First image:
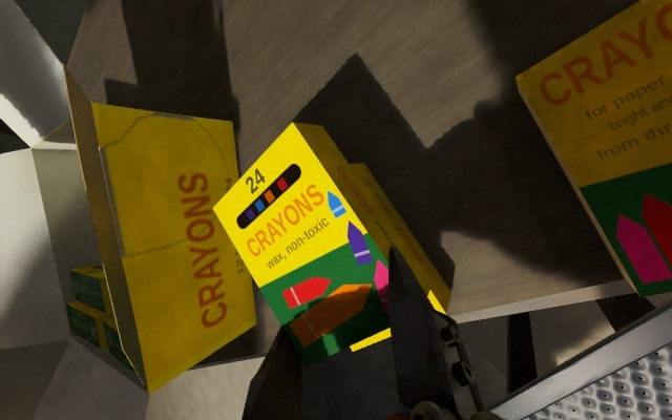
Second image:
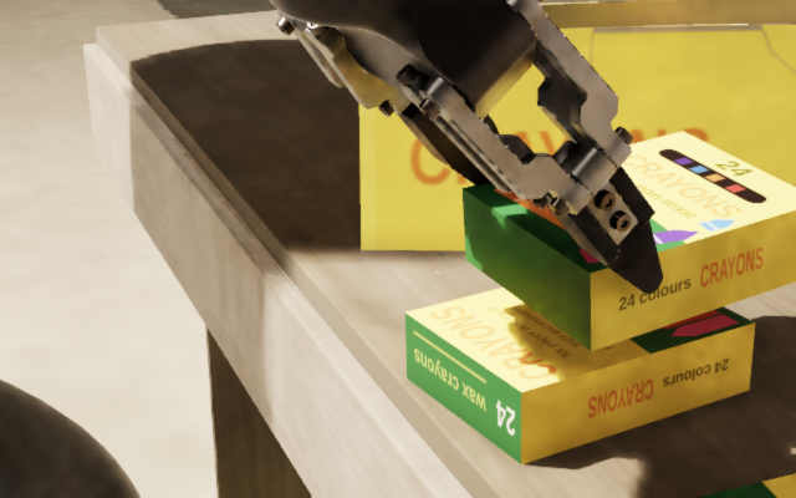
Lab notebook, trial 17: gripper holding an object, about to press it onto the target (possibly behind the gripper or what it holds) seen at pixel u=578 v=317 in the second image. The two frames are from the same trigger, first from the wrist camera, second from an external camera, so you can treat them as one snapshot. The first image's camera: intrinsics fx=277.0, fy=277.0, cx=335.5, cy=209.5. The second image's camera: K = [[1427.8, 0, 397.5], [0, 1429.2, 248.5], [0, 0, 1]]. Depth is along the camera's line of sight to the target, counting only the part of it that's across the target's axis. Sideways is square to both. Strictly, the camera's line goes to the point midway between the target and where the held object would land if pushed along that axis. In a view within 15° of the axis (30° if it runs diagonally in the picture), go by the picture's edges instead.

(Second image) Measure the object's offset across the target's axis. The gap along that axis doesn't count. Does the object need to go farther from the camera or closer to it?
Closer to the camera, by 6.2 mm.
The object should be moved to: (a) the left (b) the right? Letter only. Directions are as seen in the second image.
a
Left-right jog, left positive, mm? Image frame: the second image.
19.7 mm
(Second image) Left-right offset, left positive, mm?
-19.7 mm
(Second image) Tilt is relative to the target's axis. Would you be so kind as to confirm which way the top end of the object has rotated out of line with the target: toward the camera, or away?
Toward
